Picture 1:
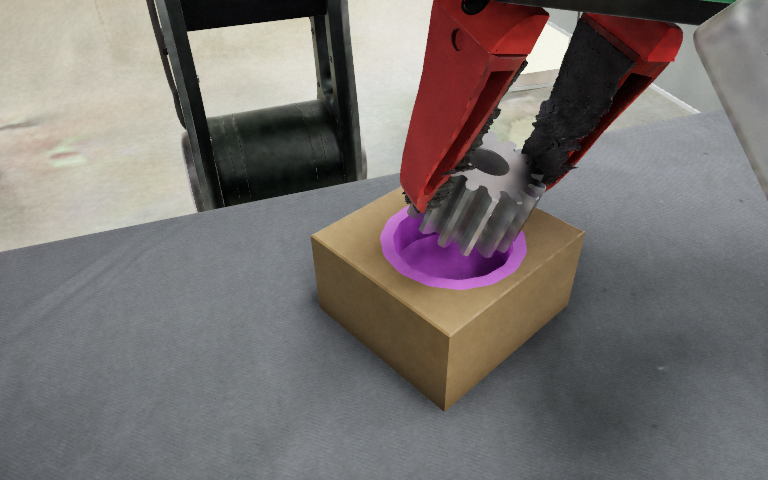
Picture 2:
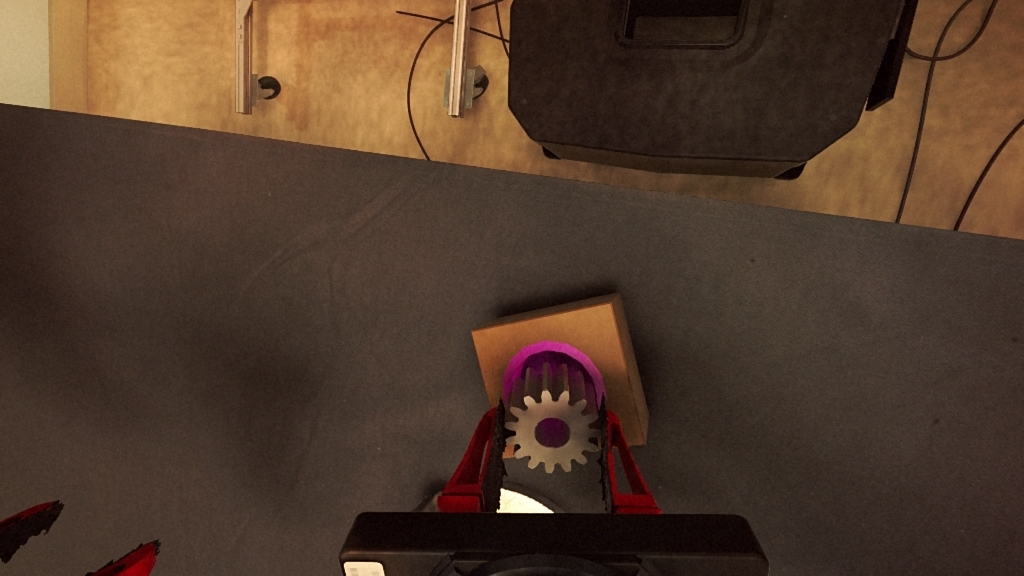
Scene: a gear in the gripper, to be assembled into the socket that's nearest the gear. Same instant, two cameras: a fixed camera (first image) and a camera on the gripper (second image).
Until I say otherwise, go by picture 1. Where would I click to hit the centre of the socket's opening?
(452,239)

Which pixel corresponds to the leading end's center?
(460,216)

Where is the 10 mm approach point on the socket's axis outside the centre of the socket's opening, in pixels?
(454,217)

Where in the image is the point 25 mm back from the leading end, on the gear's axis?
(487,160)

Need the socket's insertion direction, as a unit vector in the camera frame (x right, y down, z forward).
[0.02, 0.78, 0.63]

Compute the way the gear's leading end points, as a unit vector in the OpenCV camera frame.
[-0.29, 0.71, 0.64]

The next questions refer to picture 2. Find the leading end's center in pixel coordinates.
(552,401)

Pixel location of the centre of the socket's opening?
(552,393)

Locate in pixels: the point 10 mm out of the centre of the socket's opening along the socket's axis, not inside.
(547,400)

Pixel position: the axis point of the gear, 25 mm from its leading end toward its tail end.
(552,433)

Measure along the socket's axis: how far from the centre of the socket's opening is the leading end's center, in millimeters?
10.0 mm

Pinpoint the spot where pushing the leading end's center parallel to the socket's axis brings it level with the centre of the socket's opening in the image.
(556,394)

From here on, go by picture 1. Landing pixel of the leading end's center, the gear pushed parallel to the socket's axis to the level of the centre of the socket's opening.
(458,237)

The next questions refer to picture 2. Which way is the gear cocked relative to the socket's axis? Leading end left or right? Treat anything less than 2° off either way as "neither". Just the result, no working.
Left

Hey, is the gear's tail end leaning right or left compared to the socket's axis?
Right

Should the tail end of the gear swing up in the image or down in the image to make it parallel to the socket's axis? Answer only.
Up

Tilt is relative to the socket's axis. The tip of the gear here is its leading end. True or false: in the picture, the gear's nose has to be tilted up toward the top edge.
False

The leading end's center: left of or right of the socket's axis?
Right

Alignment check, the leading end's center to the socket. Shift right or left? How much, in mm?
Left, 2.3 mm

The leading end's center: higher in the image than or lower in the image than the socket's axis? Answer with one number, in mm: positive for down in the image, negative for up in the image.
0.3
